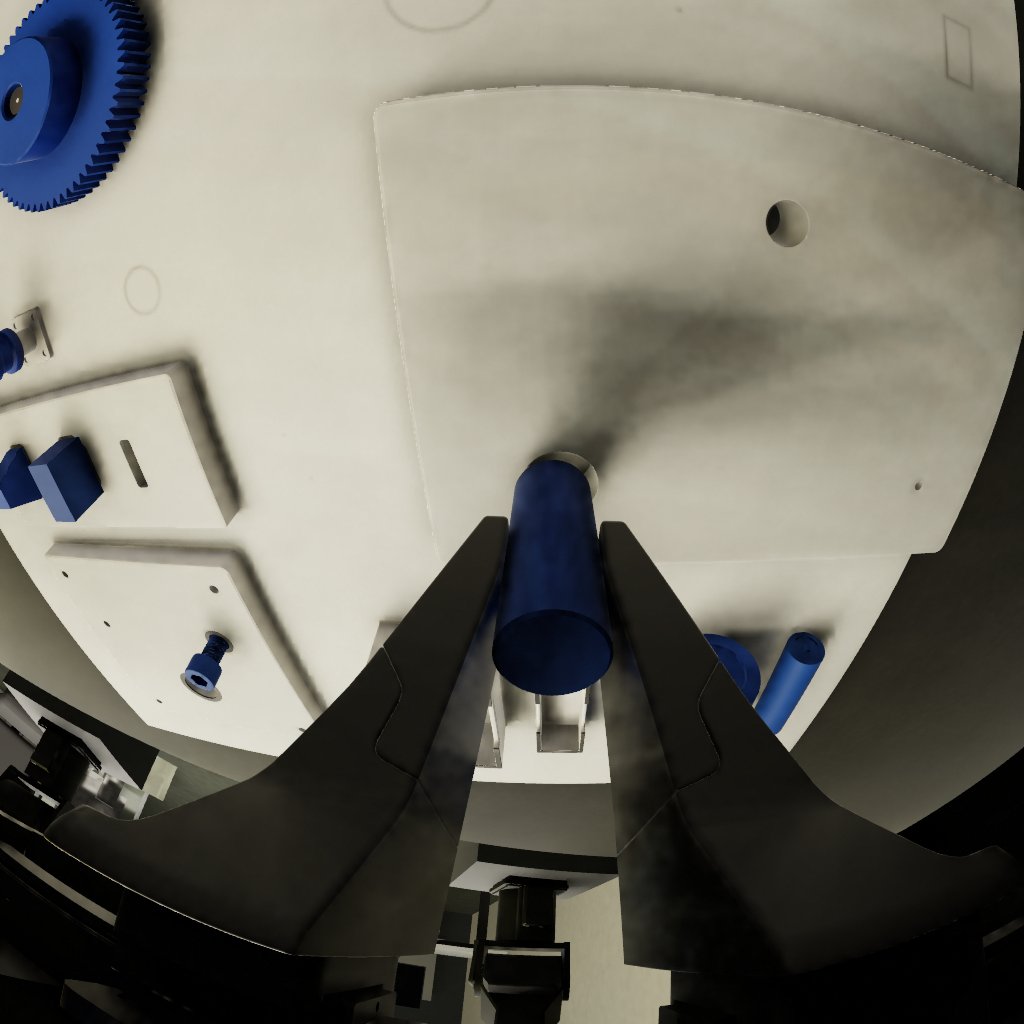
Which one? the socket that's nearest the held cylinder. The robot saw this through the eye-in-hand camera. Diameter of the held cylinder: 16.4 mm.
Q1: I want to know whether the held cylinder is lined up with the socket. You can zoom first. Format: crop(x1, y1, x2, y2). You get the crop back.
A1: crop(390, 330, 760, 700)
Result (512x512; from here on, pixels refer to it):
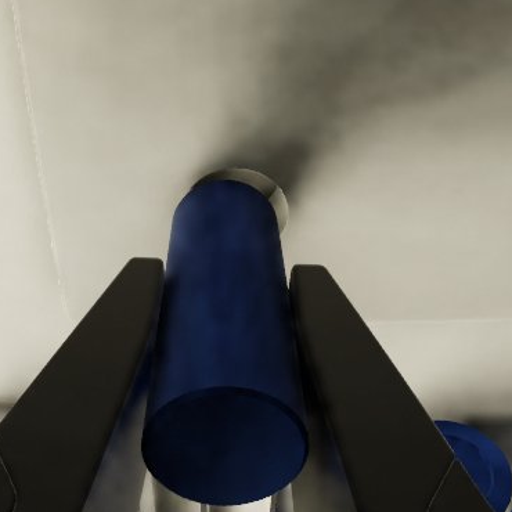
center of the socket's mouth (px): [235, 214]
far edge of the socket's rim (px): [235, 256]
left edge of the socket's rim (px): [182, 215]
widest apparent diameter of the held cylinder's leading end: 106 px
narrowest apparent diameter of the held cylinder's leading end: 94 px
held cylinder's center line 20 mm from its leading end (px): [225, 296]
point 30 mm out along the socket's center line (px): [237, 345]
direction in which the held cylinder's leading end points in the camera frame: [0.07, -0.48, 0.88]
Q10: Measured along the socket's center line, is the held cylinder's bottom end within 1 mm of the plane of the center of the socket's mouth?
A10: no
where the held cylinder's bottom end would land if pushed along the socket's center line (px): [224, 212]
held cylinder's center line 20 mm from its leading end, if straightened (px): [224, 313]
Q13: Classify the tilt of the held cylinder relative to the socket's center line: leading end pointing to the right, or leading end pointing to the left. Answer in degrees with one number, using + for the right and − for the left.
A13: 0
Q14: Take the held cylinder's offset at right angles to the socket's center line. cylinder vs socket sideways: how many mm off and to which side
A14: 1.7 mm, left
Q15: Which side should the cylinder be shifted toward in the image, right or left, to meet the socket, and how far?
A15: Right, 1.7 mm
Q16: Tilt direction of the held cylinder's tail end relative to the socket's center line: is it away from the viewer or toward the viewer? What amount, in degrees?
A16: 8° toward
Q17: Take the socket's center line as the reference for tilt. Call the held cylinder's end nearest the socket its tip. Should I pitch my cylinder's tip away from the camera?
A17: No.
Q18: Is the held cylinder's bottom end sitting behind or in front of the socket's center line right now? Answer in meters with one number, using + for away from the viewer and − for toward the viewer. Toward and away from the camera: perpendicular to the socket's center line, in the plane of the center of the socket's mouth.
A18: -0.0004
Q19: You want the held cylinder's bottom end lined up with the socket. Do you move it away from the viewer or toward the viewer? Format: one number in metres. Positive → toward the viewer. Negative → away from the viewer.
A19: -0.0004
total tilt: 8°
